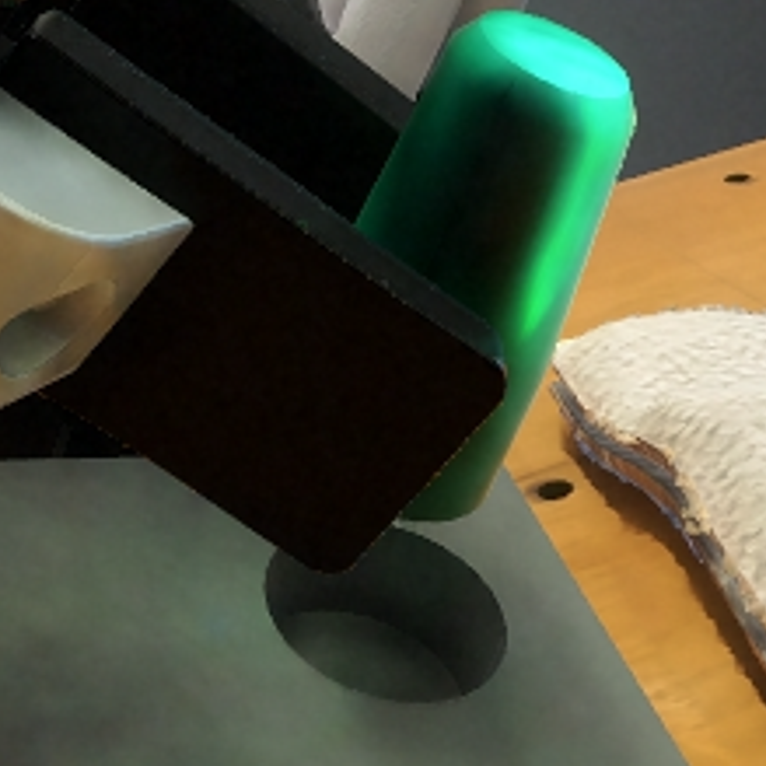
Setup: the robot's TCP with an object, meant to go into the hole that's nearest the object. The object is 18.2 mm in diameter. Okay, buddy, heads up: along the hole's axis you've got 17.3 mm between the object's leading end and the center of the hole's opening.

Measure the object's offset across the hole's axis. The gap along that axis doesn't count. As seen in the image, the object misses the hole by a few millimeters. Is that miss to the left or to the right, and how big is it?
To the left, 5 mm
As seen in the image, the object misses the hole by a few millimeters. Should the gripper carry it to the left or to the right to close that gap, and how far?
To the right, 5 mm
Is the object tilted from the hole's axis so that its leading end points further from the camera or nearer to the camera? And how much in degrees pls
nearer, 1 deg
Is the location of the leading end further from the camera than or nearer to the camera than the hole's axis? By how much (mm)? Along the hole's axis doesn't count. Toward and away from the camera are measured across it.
nearer, 2 mm
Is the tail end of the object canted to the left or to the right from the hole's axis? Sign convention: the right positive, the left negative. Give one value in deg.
4
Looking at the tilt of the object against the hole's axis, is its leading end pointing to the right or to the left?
left
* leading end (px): [386, 444]
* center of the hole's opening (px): [387, 607]
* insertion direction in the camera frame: [-0.32, 0.75, 0.58]
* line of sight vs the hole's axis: 49 deg
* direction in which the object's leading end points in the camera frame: [-0.39, 0.73, 0.56]
